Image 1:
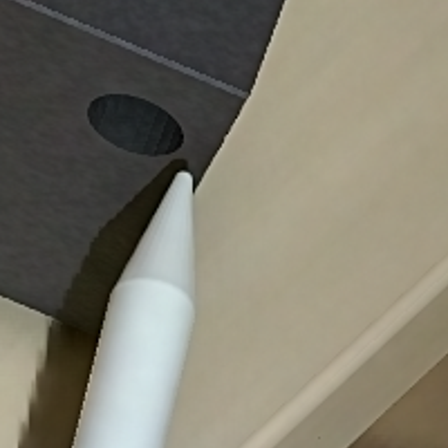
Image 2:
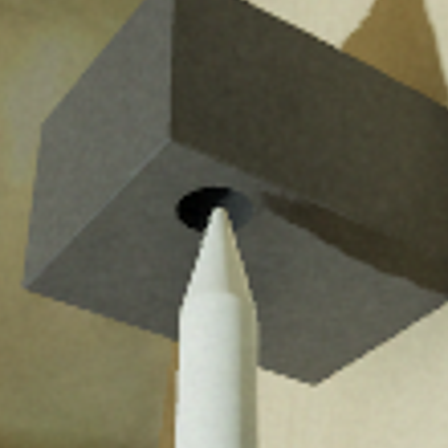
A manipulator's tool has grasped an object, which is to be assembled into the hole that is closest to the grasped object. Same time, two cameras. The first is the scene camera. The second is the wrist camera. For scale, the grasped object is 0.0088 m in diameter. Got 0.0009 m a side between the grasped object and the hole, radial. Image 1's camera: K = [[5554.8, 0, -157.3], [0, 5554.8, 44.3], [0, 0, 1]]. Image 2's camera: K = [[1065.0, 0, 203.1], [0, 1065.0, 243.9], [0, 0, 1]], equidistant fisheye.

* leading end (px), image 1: (184, 174)
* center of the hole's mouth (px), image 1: (135, 125)
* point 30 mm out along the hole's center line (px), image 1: (46, 357)
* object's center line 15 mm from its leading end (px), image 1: (156, 289)
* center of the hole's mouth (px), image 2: (215, 210)
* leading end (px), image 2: (219, 210)
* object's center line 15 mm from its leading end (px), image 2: (218, 302)
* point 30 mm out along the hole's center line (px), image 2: (216, 410)
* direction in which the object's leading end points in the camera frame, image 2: [0.02, -0.74, 0.67]
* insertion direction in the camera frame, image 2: [0.00, -0.82, 0.58]
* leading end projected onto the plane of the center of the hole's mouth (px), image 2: (219, 177)
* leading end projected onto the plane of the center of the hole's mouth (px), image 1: (200, 132)

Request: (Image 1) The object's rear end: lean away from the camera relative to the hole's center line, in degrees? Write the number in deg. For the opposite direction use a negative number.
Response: -4

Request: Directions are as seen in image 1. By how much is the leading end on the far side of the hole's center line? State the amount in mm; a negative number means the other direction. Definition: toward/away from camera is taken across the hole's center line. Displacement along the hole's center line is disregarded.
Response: -3.2

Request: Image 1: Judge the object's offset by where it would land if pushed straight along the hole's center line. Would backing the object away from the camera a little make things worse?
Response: No
